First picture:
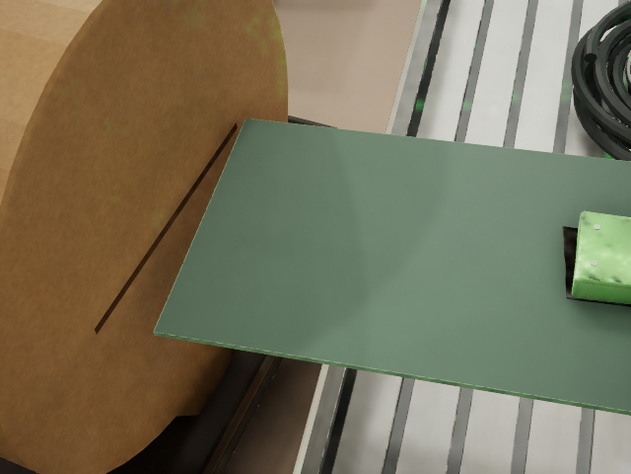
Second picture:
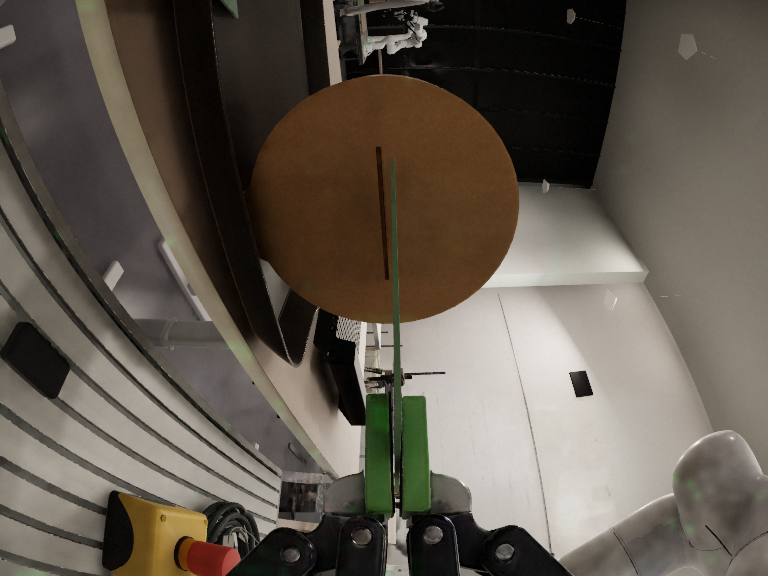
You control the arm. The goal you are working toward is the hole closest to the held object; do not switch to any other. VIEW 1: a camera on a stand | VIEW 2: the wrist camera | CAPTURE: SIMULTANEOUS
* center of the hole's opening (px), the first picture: (171, 220)
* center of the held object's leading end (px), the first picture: (203, 216)
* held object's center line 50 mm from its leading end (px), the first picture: (381, 241)
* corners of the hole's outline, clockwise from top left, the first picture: (236, 122), (237, 128), (96, 334), (94, 329)
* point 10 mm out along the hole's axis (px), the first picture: (202, 230)
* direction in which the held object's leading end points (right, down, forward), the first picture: [-0.97, -0.13, 0.22]
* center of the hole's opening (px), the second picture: (383, 218)
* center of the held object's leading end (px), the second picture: (393, 227)
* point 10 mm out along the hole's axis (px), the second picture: (382, 226)
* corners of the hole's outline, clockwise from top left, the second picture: (375, 146), (380, 146), (389, 279), (385, 279)
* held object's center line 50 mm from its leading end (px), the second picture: (394, 299)
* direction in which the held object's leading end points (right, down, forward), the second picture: [0.01, -0.72, 0.70]
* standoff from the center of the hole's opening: 11.4 mm
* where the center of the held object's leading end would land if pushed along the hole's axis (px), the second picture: (393, 219)
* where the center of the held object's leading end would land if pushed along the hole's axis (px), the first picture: (168, 205)
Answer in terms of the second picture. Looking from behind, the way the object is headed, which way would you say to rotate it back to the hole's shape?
Counterclockwise.
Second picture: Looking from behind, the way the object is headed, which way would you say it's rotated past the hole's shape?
Clockwise.
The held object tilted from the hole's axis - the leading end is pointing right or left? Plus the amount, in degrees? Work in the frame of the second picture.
left, 1.5 degrees
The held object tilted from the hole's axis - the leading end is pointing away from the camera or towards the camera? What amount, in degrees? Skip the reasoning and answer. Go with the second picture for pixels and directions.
towards, 10.3 degrees
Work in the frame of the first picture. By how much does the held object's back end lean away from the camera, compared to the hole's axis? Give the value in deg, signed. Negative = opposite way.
5.4
